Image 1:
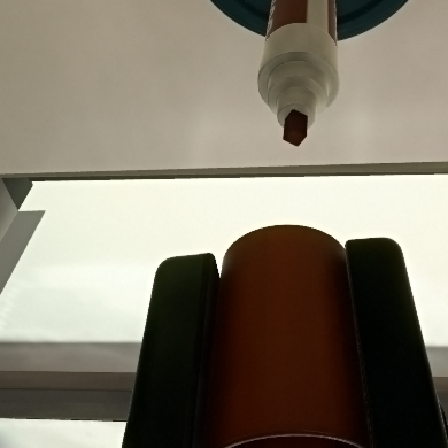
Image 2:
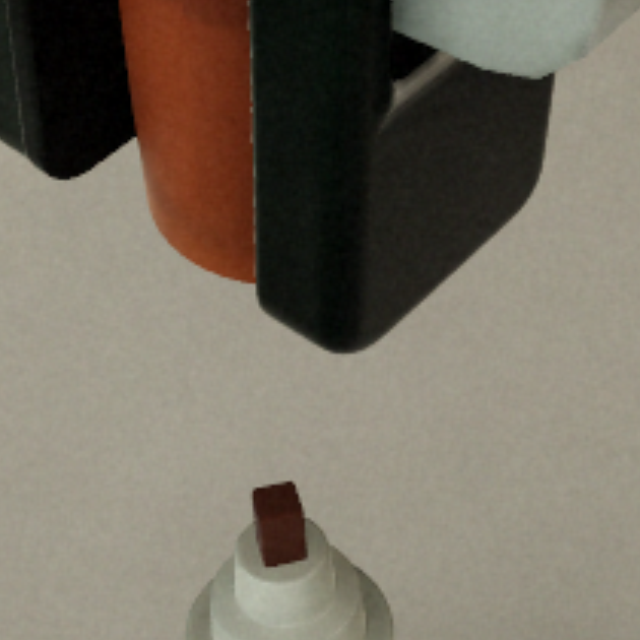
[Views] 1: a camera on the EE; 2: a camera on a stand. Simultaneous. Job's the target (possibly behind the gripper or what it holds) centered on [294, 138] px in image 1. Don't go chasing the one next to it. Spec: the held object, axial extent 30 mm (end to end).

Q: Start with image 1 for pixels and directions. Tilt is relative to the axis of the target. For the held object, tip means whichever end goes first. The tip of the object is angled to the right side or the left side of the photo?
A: It is angled to the left side.
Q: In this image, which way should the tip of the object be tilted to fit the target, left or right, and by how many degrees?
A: Right, 4.6 degrees
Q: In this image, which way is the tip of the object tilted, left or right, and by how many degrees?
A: Left, 4.6 degrees
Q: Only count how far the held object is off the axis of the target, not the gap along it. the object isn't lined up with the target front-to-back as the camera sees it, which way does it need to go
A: back, away from the camera
